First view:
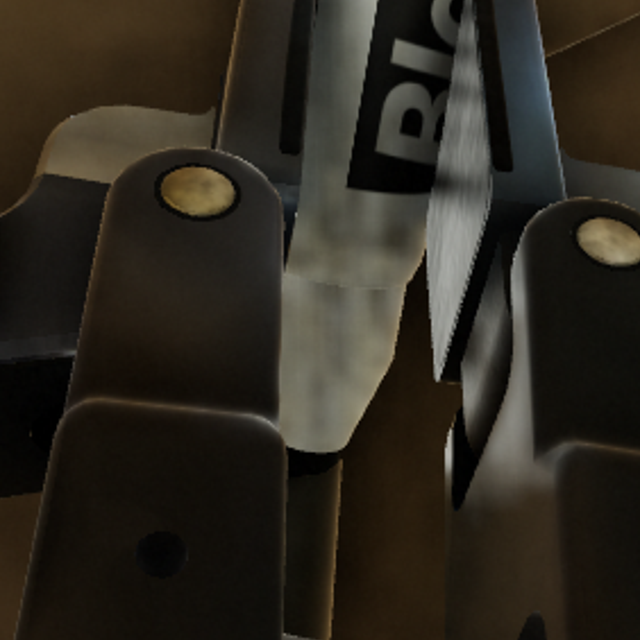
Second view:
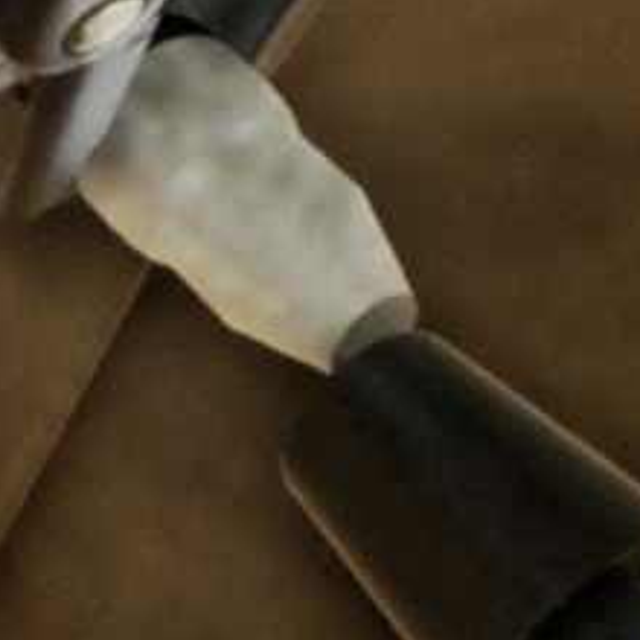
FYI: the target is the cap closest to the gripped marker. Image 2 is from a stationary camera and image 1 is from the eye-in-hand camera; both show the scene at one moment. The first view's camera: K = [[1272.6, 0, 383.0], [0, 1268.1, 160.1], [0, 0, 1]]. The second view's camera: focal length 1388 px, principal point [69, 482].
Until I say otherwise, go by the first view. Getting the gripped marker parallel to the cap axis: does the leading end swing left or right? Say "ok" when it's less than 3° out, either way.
ok

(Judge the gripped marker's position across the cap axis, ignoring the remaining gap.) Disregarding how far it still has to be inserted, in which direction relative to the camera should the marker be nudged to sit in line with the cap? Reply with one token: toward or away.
away

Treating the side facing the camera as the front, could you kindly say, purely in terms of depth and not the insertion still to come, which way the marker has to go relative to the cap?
Toward the back

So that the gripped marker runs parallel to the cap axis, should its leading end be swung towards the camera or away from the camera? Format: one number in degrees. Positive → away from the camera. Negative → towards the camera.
-0.7
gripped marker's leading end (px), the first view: [308, 436]
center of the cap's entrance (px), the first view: [271, 449]
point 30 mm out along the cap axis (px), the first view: [311, 177]
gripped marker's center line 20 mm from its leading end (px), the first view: [340, 253]
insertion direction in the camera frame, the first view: [-0.15, 0.98, 0.16]
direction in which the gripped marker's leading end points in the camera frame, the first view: [-0.17, 0.97, 0.17]
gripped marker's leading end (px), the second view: [374, 337]
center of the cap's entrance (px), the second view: [362, 413]
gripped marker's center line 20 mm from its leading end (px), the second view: [218, 185]
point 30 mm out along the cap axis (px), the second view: [137, 191]
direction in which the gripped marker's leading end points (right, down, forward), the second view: [0.52, 0.67, -0.53]
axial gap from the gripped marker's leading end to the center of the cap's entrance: 3 mm
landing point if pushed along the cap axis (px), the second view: [403, 364]
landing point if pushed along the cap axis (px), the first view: [304, 465]
